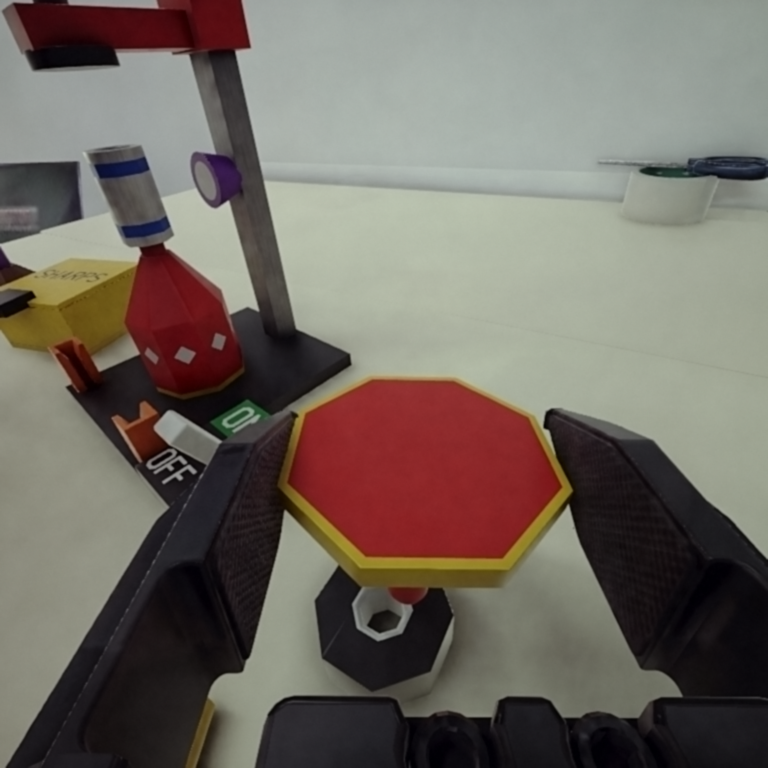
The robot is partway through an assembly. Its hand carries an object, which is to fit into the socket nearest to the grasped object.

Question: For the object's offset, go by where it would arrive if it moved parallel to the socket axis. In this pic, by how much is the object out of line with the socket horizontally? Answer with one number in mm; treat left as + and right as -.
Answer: -9 mm
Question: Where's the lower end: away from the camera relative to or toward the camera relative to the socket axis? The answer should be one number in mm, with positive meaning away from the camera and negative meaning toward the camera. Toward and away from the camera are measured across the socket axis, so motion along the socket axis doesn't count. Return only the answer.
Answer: -2
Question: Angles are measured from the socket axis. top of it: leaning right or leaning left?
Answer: right
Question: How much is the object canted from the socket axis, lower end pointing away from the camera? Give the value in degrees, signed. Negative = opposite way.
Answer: -3
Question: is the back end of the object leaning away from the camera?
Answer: yes
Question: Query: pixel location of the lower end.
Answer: x=406, y=588
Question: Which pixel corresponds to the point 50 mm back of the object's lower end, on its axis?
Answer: x=418, y=473
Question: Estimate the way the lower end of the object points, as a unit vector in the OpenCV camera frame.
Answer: [-0.03, 0.84, 0.55]
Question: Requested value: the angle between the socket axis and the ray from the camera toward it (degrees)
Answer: 25°
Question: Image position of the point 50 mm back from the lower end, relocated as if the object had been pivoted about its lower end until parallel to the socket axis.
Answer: x=400, y=484
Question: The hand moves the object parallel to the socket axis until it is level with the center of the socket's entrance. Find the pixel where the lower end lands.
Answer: x=408, y=608
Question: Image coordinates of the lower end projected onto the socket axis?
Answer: x=379, y=586
